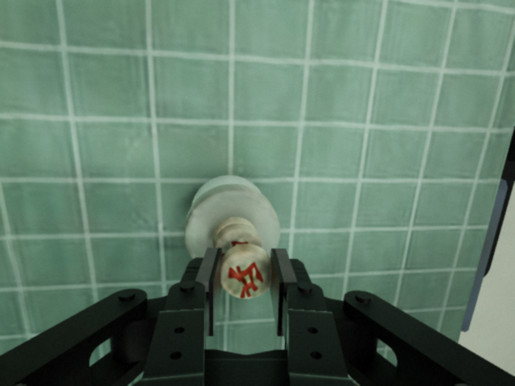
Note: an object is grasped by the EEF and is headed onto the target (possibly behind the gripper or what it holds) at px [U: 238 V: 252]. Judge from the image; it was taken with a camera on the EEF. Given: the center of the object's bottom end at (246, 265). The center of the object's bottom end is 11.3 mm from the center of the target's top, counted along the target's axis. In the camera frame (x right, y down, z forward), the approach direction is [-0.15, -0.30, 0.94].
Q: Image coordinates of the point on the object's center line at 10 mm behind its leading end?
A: (246, 277)

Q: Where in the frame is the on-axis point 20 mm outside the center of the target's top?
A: (242, 272)

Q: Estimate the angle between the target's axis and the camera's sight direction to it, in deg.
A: 28.3°

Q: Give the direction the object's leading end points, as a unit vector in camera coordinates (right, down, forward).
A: [-0.03, -0.30, 0.95]

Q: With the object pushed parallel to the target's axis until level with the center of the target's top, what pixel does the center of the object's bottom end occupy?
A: (243, 254)

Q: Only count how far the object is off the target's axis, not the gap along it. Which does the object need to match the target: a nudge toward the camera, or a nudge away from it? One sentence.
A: It needs a nudge toward the camera.

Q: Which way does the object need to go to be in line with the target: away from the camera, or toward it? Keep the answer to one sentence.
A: It needs to go toward the camera.

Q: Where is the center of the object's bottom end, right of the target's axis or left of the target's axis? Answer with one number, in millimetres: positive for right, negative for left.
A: +2.4

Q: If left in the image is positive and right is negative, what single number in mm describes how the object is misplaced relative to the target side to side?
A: -2.4 mm

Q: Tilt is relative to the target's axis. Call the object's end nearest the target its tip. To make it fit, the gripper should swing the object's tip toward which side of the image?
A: Left

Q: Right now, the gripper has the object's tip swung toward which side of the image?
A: Right

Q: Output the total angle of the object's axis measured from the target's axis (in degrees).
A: 6.8°
